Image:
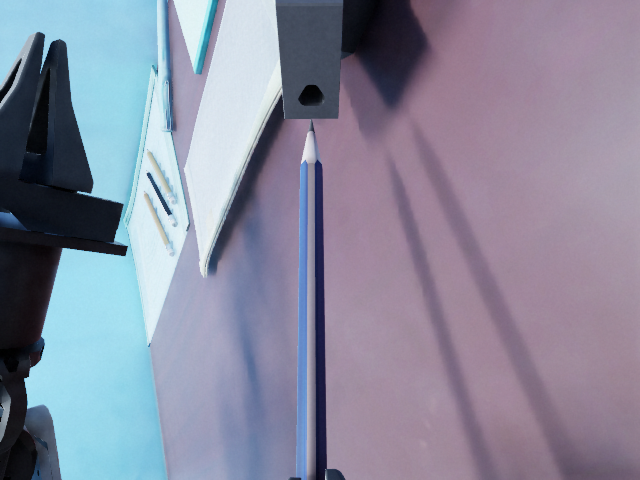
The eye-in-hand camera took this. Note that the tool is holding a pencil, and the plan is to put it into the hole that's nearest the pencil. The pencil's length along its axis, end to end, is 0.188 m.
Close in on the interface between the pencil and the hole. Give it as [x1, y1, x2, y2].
[260, 40, 410, 190]
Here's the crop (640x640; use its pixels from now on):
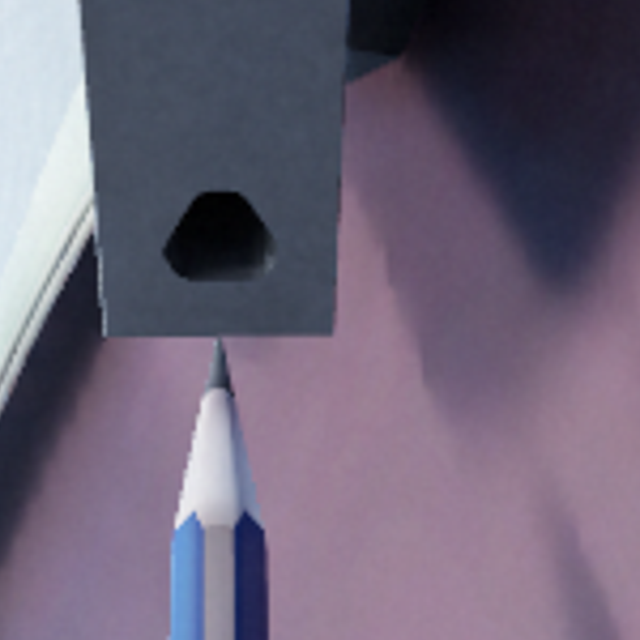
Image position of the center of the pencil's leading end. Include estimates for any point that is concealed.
[219, 340]
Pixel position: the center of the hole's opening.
[221, 241]
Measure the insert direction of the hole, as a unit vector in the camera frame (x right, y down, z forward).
[-0.01, -0.82, 0.57]
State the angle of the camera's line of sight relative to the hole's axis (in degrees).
38°
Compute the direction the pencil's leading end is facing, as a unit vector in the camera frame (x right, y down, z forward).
[-0.01, -0.89, 0.45]
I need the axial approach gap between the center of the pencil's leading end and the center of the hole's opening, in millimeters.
6.1 mm
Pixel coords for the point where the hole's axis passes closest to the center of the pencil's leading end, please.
[220, 293]
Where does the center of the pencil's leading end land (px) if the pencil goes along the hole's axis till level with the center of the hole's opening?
[219, 289]
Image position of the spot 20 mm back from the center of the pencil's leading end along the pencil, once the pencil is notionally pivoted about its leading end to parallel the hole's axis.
[218, 524]
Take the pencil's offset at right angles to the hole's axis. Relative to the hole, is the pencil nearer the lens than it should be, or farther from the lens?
Farther
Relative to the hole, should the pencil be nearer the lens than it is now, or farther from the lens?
Nearer
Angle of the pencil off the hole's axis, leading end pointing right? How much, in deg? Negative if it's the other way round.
0
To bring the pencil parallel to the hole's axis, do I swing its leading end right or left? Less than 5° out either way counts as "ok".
ok
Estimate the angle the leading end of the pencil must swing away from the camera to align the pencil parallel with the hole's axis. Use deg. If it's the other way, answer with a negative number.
8
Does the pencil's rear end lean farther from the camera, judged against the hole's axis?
Yes
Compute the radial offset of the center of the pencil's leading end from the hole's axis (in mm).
4.7 mm
